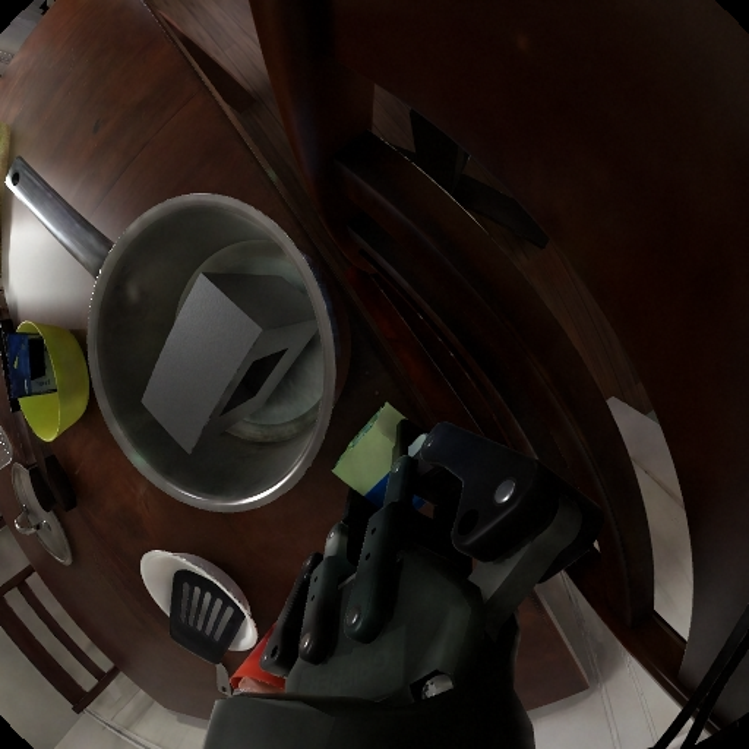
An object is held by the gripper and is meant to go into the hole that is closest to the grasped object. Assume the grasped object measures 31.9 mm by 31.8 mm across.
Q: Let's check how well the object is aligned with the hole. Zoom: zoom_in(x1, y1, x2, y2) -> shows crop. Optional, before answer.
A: zoom_in(210, 280, 450, 520)
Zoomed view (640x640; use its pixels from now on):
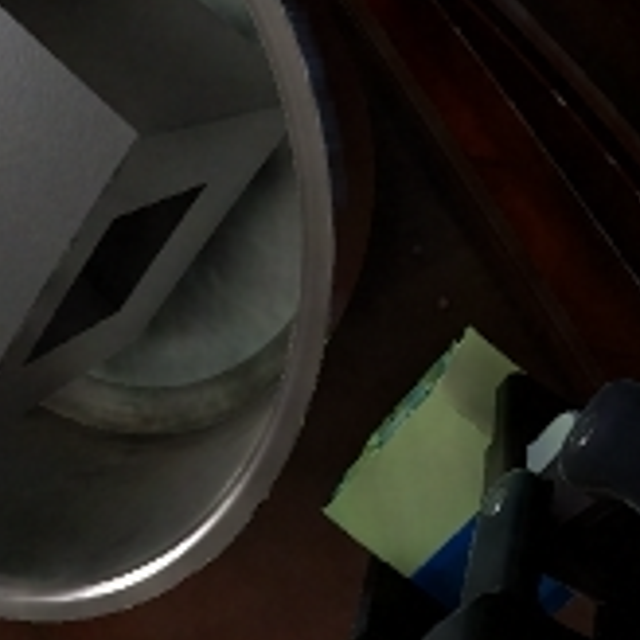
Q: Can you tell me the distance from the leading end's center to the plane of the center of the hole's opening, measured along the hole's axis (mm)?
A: 56.8
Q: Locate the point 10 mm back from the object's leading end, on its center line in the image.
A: [441, 450]
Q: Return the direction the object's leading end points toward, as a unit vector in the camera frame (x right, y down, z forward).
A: [-0.77, -0.64, 0.00]
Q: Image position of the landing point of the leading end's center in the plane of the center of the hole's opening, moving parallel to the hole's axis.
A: [163, 209]
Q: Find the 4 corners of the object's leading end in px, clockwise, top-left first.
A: [469, 325], [432, 391], [321, 512], [372, 434]
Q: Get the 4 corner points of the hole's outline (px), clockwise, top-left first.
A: [113, 218], [208, 181], [119, 311], [20, 368]
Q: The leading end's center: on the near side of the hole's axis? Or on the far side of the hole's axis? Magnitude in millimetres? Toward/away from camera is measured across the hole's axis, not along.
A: Unclear from this view: somewhere between 12.0 mm to the near side and 1.0 mm to the far side. I'd look again from closer, or from another side.
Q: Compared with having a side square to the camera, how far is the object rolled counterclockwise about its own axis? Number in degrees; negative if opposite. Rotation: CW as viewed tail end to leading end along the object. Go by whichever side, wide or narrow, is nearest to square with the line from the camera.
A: 29
